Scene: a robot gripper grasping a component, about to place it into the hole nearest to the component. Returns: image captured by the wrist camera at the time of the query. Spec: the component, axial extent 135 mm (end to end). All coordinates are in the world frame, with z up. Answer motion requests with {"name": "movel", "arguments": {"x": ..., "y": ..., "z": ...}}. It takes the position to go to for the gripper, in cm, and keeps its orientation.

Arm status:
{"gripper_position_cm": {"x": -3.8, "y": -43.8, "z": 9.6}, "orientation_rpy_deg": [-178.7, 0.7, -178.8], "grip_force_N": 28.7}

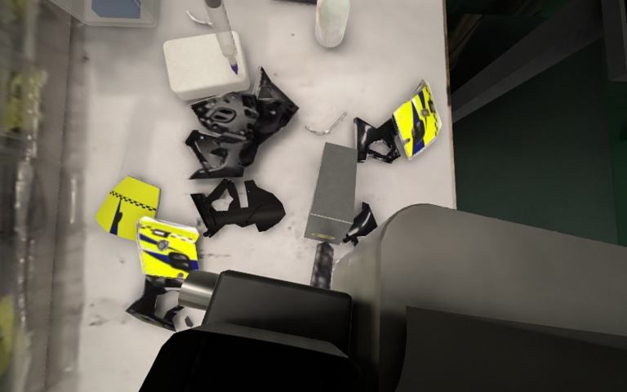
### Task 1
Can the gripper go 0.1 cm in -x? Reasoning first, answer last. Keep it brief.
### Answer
Now at {"x": -3.8, "y": -43.8, "z": 9.6}
Move by {"x": -0.1, "y": 0.0, "z": 0.0}
x: -3.8 - 0.1 = -3.9
y: -43.8 + 0.0 = -43.8
z: 9.6 + 0.0 = 9.6
=> {"name": "movel", "arguments": {"x": -3.9, "y": -43.8, "z": 9.6}}
